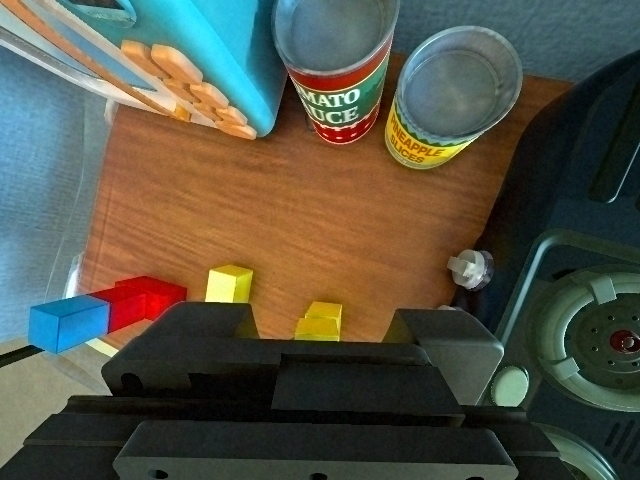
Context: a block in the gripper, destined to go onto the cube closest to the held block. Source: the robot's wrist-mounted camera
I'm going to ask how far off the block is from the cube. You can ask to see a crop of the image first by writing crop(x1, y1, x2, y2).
crop(260, 270, 360, 370)
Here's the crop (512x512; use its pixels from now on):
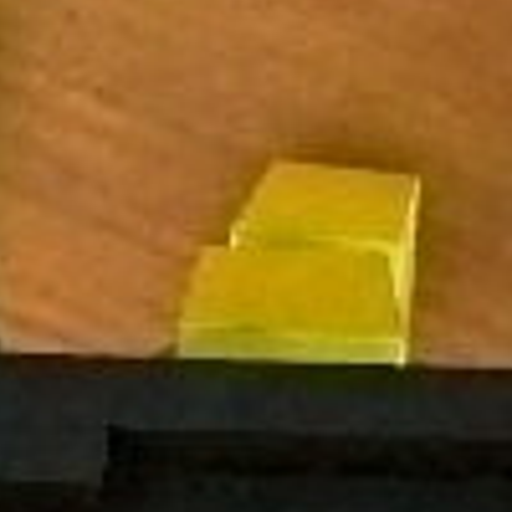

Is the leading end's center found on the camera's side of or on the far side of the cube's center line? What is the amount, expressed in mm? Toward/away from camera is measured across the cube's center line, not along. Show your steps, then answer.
Leading end at (289, 339), cube at (312, 319)
Gap along the axis ≈ 6.0 mm
Pushed straight on, it lands at (297, 319)
Its miss has a component of 6.7 px away from the camera
Scale that way ≈ 5.75 px/mm
Offset = 6.7 / 5.75 = 1.2 mm
=> far side, 1.2 mm

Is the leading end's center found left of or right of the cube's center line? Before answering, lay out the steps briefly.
Leading end at (289, 339), cube at (312, 319)
Gap along the axis ≈ 6.0 mm
Pushed straight on, it lands at (297, 319)
Its miss has a component of 14.3 px left
Scale that way ≈ 6.16 px/mm
Offset = 14.3 / 6.16 = 2.3 mm
=> left

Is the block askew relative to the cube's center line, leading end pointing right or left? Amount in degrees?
left, 9°

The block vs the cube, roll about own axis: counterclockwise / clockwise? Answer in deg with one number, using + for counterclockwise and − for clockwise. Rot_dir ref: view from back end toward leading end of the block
0

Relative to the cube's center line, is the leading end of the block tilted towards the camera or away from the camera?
away
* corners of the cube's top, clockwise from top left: (230, 220), (405, 241), (396, 420), (223, 393)
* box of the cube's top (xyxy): [223, 220, 405, 420]
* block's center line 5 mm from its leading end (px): (289, 354)
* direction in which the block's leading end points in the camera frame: [-0.01, 0.04, 1.00]
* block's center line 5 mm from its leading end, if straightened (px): (283, 356)
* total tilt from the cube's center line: 12°
